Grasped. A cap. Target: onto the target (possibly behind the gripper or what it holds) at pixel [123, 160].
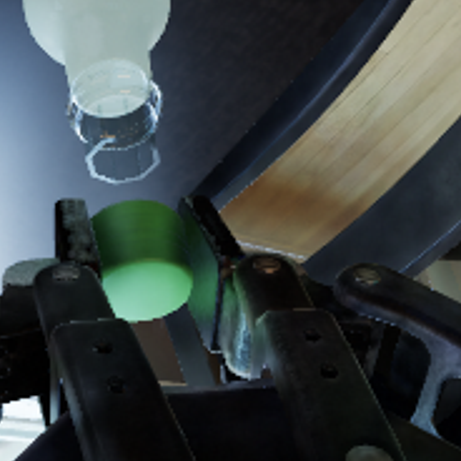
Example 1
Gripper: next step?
Tilt the cap's rear end 6° to the far side, pivoting on its leading end. Shift the cap 3.3 mm to the far side. Then slide it straight on.
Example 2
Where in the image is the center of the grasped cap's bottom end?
[132, 233]
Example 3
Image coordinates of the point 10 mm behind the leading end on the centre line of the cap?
[137, 266]
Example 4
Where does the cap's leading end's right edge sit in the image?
[184, 225]
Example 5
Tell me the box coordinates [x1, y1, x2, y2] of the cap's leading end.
[79, 197, 184, 266]
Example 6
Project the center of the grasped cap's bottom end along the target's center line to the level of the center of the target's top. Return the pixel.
[120, 152]
